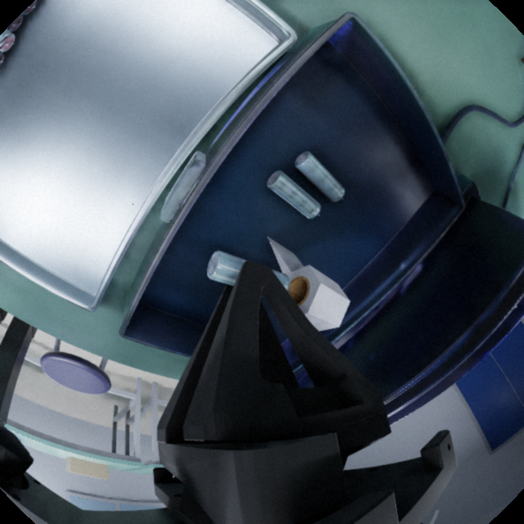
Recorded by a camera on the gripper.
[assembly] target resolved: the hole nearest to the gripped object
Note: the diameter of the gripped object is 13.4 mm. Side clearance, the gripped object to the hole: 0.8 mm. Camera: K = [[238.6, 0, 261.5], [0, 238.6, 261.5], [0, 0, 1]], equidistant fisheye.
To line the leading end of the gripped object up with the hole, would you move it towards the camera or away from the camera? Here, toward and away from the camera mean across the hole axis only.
Towards
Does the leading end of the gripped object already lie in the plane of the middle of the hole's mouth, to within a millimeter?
No
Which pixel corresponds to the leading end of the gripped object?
(288, 288)
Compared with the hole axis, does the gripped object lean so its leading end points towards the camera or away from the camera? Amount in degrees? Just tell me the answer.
Towards, 3 degrees
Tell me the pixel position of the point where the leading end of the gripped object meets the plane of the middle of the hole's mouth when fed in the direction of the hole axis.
(294, 291)
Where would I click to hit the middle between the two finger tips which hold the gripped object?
(248, 275)
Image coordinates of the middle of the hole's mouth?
(296, 291)
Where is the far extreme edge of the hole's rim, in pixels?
(288, 287)
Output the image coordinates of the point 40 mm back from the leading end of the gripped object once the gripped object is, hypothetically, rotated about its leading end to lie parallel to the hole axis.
(228, 256)
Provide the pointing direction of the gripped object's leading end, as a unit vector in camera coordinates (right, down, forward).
[0.82, 0.30, 0.48]
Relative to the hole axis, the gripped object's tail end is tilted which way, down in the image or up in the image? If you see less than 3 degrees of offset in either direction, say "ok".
Down
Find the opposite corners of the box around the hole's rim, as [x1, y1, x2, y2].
[286, 278, 307, 304]
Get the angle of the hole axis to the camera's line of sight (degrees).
48 degrees
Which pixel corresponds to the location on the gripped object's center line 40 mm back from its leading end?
(221, 267)
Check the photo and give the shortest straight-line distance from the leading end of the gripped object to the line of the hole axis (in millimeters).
2 mm
